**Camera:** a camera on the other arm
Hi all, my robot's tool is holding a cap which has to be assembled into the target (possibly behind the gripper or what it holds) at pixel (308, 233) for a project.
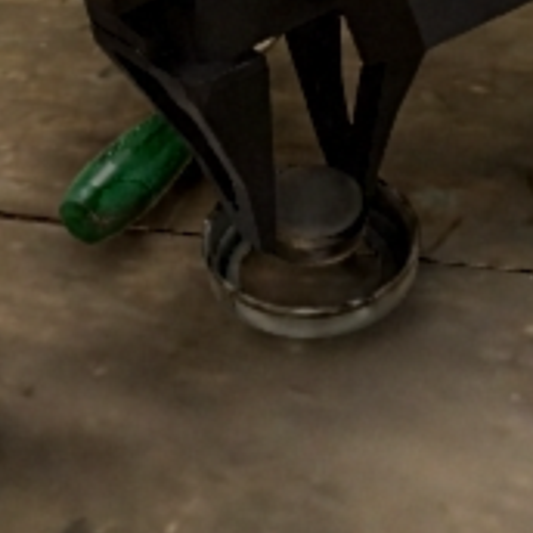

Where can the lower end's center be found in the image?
(310, 224)
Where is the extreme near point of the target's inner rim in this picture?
(310, 308)
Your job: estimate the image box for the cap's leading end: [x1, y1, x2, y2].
[255, 185, 365, 266]
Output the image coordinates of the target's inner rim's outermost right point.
(414, 229)
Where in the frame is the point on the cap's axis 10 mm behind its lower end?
(311, 202)
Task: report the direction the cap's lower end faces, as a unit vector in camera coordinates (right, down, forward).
[0.20, 0.58, 0.79]
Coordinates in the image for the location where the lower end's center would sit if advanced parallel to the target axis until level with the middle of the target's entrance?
(310, 231)
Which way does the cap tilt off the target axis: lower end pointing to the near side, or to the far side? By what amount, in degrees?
far side, 5.7°
